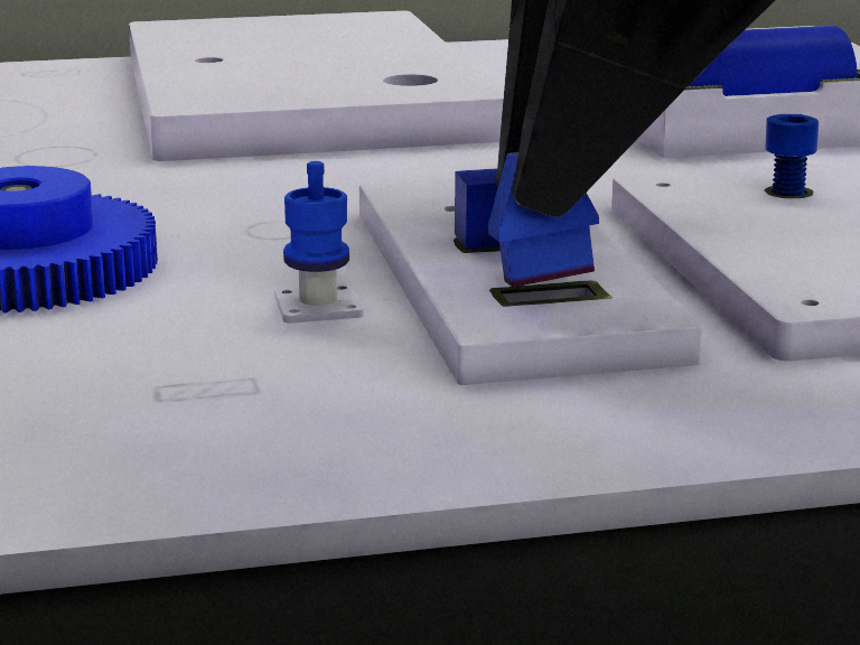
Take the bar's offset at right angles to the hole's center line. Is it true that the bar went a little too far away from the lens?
No
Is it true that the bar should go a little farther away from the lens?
Yes
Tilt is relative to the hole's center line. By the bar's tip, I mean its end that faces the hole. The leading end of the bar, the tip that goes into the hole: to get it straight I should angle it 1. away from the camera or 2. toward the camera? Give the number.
1
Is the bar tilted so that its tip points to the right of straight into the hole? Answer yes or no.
yes
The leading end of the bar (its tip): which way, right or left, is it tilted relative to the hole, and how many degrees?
Right, 8°
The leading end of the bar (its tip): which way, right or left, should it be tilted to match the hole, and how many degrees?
Left, 8°
